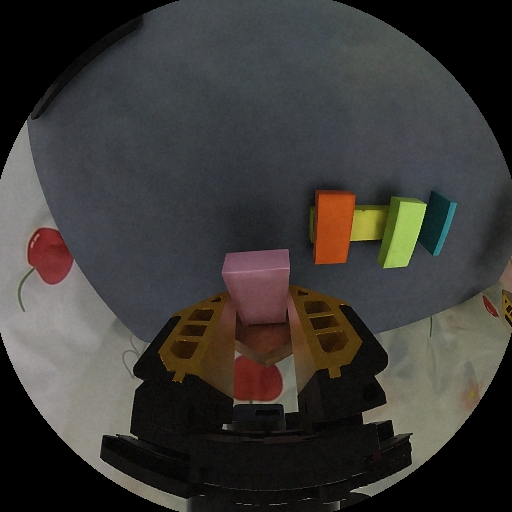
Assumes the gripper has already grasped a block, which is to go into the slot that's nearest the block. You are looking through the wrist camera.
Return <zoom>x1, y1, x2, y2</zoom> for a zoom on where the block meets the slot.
<zoom>180, 210, 340, 370</zoom>
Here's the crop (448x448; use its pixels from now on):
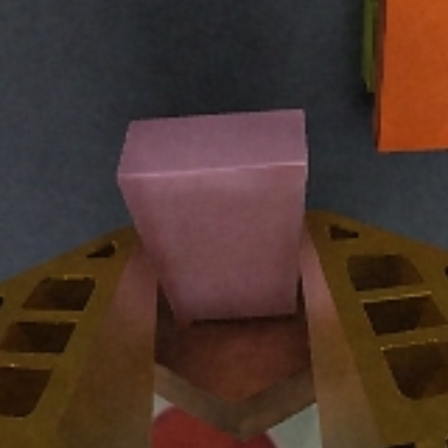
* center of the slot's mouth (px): x=238, y=302
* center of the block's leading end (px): x=236, y=298
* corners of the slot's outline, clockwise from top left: x=179, y=282, x=298, y=278, x=301, y=322, x=174, y=325
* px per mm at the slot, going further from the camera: 3.1
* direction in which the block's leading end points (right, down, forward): [0.10, 0.68, 0.73]
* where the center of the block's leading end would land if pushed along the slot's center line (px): x=237, y=302
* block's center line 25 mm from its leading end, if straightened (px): x=227, y=235

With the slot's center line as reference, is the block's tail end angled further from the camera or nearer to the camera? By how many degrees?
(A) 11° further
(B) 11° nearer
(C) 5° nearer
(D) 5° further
B

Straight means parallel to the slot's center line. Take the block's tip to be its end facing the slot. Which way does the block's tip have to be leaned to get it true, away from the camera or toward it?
Toward

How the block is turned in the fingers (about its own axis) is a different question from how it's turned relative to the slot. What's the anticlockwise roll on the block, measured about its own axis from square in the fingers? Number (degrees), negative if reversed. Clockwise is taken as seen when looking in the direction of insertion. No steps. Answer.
0

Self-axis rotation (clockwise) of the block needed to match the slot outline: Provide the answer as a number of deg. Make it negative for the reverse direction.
2

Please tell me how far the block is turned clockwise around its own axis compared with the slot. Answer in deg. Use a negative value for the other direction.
-2
